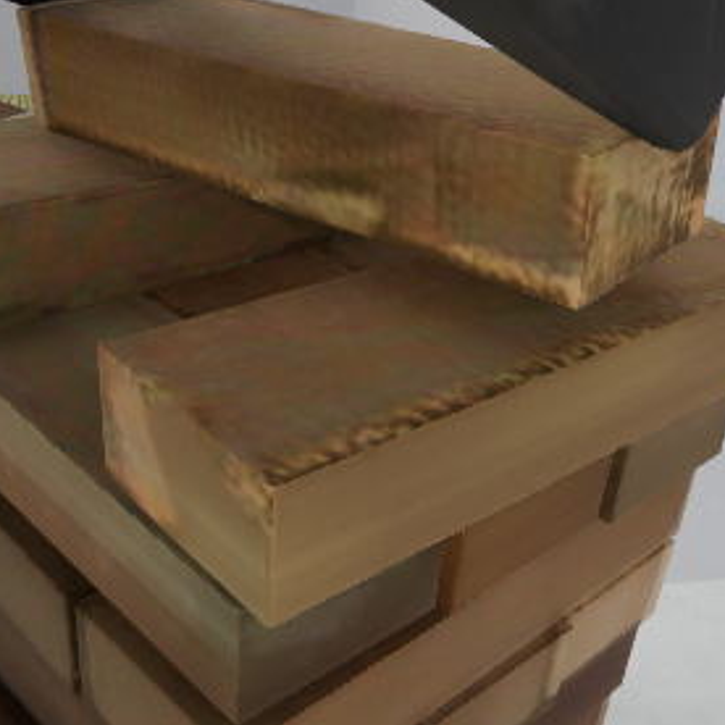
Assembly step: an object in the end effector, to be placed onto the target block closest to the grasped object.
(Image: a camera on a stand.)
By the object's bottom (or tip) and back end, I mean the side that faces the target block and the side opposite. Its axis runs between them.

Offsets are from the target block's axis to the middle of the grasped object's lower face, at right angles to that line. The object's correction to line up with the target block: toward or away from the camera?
Toward
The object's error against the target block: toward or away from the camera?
Away
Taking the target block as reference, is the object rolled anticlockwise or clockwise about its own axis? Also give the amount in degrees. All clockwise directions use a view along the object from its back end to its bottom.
Anticlockwise, 7.7°
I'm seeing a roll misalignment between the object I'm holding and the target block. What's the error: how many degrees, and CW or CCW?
7.7° CCW
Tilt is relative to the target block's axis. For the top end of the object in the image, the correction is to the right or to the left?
right
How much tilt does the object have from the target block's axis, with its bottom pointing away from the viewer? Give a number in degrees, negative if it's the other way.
-1.4
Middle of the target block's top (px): (318, 315)
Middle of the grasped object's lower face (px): (340, 175)
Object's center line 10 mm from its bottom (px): (339, 74)
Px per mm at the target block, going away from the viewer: 4.4
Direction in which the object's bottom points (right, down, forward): [-0.04, 0.84, 0.53]
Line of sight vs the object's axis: 70.8°
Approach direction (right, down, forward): [-0.13, 0.83, 0.54]
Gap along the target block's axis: 16 mm
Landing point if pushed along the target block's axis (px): (329, 312)
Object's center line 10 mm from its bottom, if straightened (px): (348, 75)
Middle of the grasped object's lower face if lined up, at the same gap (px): (328, 177)
